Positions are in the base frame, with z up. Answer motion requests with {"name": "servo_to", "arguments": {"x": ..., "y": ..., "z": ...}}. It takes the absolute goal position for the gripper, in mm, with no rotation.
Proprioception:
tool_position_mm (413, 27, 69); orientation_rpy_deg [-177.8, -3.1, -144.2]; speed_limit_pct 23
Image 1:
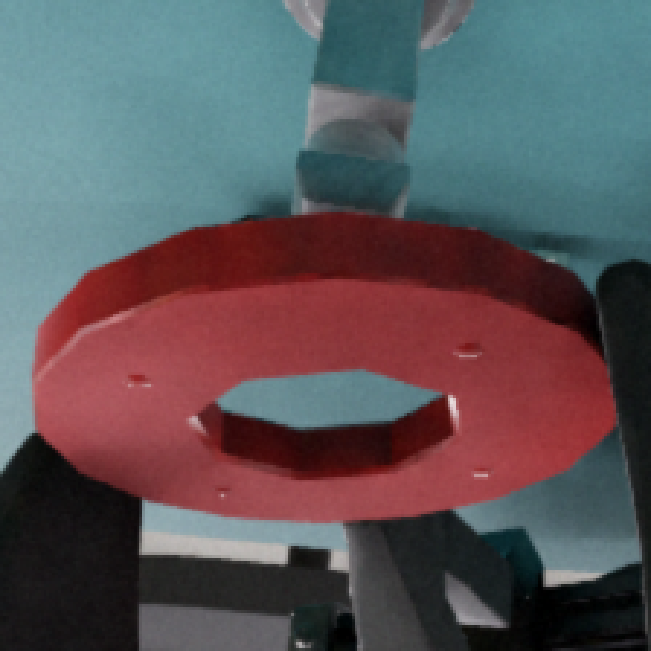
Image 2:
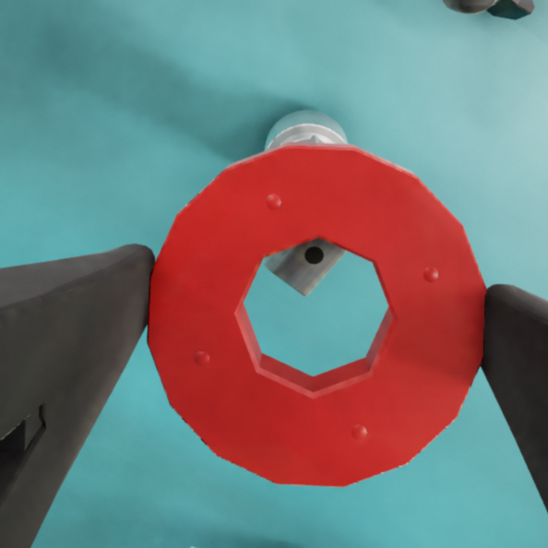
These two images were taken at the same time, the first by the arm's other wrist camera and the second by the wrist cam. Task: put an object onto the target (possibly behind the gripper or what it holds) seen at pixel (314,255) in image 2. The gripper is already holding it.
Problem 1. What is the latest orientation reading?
[-177.8, -3.1, -144.2]
